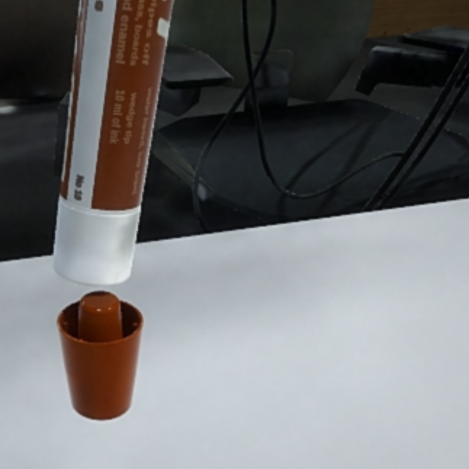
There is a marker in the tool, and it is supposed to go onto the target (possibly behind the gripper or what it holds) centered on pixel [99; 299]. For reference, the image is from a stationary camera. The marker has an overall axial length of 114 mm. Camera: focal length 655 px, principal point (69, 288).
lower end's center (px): (91, 269)
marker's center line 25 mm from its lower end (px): (105, 161)
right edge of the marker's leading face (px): (130, 274)
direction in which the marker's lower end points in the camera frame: [-0.10, 0.89, 0.43]
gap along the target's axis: 3 mm
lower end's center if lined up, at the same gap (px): (99, 289)
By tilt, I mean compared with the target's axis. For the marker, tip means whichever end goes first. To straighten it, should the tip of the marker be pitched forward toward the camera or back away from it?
The tip should be pitched back away from the camera.
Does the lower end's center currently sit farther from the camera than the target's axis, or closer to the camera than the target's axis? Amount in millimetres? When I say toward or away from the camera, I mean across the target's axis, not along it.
9 mm farther
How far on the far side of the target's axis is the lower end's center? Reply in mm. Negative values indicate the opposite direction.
9
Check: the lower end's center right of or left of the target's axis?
left
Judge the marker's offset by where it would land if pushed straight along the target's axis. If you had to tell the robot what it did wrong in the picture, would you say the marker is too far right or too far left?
I'd say it's too far left.
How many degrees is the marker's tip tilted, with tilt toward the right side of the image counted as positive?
-8°
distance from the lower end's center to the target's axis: 9 mm
